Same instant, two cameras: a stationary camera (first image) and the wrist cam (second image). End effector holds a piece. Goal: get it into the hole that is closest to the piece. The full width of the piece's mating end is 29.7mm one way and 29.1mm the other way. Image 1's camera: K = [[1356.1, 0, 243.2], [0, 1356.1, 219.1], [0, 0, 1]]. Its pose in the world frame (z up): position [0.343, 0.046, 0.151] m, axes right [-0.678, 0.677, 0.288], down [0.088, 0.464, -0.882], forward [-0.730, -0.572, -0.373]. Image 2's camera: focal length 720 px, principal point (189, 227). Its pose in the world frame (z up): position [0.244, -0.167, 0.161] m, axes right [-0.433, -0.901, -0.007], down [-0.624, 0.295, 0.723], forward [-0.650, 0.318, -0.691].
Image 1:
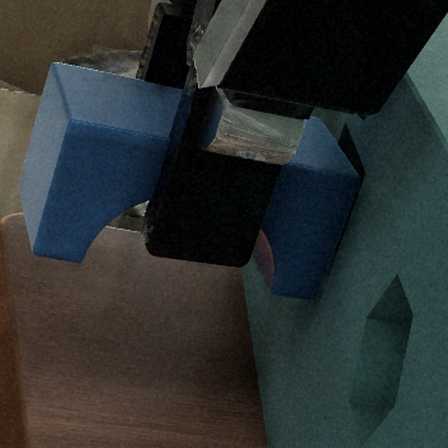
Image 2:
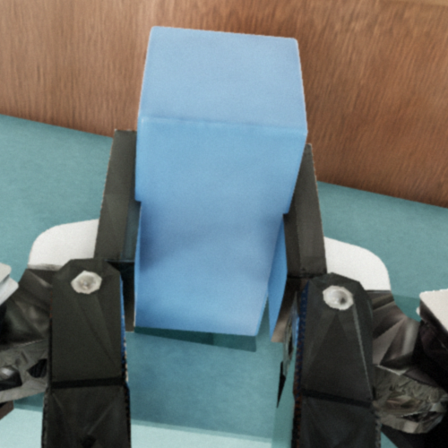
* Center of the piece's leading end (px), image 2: (196, 282)
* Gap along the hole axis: 3.1 mm
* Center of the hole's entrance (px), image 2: (194, 290)
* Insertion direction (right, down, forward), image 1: [0.96, 0.24, 0.18]
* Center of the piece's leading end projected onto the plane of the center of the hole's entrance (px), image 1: (332, 211)
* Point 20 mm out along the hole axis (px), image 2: (218, 236)
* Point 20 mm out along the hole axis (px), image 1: (242, 188)

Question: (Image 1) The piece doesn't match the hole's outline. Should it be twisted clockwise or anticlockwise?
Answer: anticlockwise

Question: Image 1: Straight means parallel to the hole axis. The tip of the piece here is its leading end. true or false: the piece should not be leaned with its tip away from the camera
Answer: true

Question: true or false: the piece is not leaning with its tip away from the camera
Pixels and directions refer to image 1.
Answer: false

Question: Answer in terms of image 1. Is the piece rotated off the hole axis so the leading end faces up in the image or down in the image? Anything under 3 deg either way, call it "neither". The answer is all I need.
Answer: Up

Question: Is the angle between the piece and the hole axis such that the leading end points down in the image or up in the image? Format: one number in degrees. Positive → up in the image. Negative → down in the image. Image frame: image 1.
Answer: +3.7
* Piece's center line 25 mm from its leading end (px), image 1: (208, 188)
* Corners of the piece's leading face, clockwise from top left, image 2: (142, 233), (255, 242), (257, 337), (130, 327)
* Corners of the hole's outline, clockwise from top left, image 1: (345, 121), (366, 172), (318, 305), (302, 244)

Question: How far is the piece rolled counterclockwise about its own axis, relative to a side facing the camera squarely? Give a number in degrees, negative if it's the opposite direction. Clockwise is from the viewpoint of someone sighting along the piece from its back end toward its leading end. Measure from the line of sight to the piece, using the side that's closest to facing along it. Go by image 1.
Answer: -24.6
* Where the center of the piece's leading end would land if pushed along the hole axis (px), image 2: (193, 290)
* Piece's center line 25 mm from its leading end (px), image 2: (205, 209)
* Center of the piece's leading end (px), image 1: (318, 208)
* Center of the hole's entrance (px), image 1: (332, 210)

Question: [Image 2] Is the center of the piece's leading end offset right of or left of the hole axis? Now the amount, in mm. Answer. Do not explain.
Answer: 0.3 mm left

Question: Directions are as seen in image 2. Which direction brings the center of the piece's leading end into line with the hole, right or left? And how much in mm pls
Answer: 0.3 mm right

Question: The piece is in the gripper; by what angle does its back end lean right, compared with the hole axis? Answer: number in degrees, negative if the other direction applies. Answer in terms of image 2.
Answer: -10.4

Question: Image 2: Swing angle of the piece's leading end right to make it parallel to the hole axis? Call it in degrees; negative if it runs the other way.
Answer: -10.4
